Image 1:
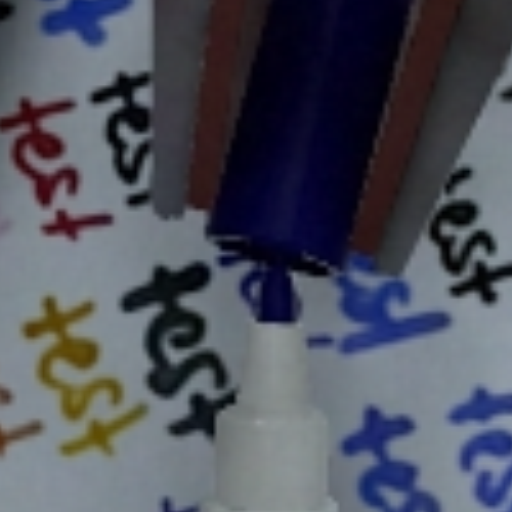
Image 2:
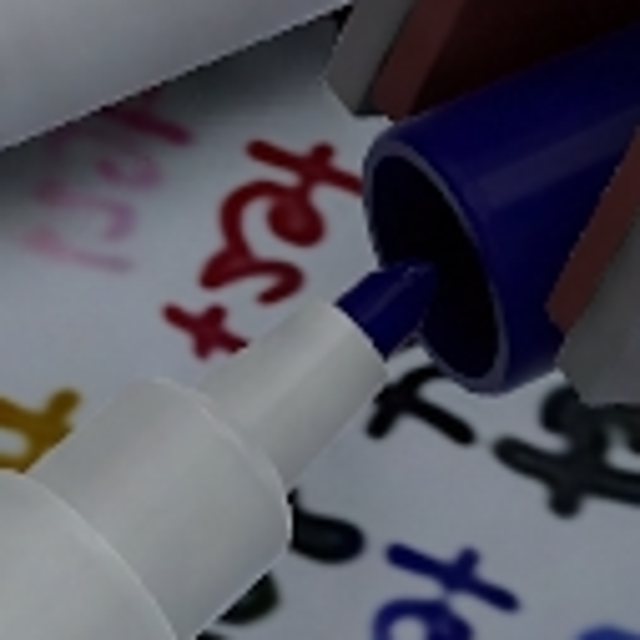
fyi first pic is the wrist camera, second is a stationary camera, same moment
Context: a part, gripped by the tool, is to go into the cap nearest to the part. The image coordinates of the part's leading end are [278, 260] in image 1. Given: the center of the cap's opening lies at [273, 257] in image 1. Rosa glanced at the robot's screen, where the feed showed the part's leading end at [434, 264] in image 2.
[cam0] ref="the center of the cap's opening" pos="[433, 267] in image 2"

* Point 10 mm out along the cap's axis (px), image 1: [250, 344]
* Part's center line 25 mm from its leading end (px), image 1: [269, 484]
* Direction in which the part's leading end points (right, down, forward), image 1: [0.05, -0.98, -0.19]
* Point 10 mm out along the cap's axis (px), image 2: [280, 335]
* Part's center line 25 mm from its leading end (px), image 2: [112, 553]
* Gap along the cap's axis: 0.3 mm
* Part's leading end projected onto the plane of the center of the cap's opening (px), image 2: [439, 262]
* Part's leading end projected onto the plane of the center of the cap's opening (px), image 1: [279, 257]
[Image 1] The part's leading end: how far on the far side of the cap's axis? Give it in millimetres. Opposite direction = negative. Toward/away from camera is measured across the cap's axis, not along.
-1.0
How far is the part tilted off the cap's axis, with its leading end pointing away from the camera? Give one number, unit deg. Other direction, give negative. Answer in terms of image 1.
-11
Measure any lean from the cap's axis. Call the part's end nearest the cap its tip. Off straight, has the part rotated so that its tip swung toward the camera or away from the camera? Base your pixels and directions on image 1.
Toward the camera
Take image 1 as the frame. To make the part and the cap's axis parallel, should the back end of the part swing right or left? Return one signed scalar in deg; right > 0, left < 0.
-13
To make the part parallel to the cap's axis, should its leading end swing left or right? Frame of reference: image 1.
Right
